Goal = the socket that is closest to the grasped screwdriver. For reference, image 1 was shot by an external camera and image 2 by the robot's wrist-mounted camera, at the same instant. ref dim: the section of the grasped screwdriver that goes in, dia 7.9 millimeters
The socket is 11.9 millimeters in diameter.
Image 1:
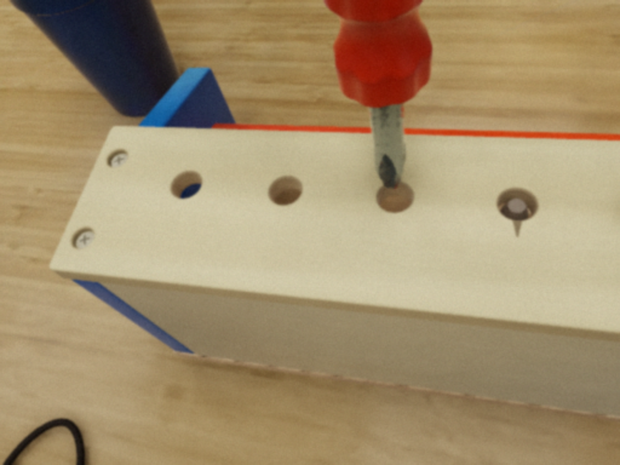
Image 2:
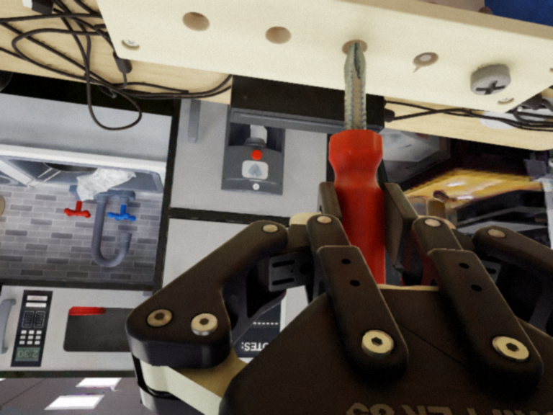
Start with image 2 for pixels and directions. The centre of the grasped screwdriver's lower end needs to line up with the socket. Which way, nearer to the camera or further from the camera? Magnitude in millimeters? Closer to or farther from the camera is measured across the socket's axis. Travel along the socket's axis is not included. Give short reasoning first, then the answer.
Image 2: leading end at (355, 44), socket at (354, 48)
Image 1: leading end at (392, 184), socket at (395, 196)
Let g be the gap along the axis, d the offset away from image 2's camera, and s the offset to the right in image 2
s ≈ 0.3 mm
In image 2 it looks -1.9 mm out along the axis: 0.81 g + 0.58 d = -1.9
In image 1 it looks 4.5 mm out along the axis: 0.54 g - 0.82 d + 0.19 s = 4.5
Solving: g = 1.0 mm, d = -4.7 mm
Final answer: 4.7 mm further
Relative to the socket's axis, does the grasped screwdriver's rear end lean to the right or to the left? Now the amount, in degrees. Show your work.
Leading end at (355, 44)
50 mm back along its center line: (355, 136)
If it were straight, that would be at (355, 136)
The difference has a component of 0.0 px to the right
At about 2.16 px/mm, that's 0.0 / 2.16 = 0.0 mm
Its rear end leans asin(0.0 / 50) = 0° that way
Final answer: 0 degrees
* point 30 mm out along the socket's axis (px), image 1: (391, 143)
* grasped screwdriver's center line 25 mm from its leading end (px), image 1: (388, 138)
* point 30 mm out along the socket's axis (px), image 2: (354, 101)
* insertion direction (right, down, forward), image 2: [0.05, -0.98, 0.22]
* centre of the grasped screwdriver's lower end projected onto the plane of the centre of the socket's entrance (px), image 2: (355, 42)
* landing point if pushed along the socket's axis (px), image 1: (392, 185)
